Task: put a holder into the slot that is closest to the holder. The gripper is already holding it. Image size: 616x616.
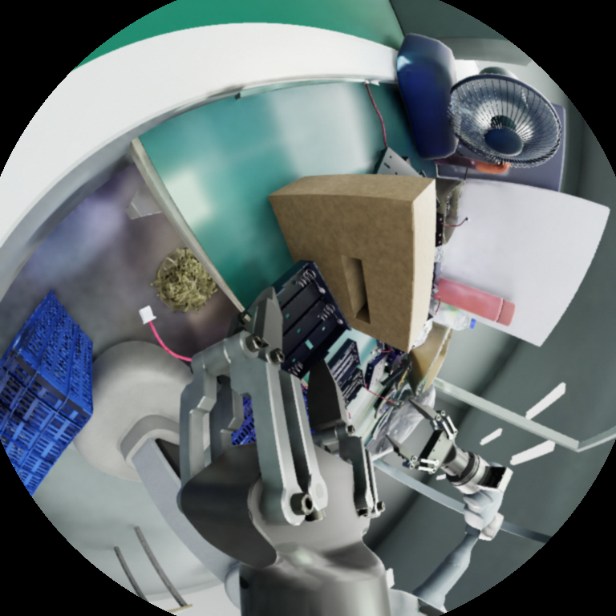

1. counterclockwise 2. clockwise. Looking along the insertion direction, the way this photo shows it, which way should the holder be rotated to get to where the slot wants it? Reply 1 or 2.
2
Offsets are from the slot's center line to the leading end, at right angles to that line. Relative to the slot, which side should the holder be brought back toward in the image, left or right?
Right
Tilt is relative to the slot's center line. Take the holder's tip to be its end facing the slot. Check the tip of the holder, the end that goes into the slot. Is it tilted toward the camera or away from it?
Toward the camera
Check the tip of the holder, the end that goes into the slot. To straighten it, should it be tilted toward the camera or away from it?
Away from it
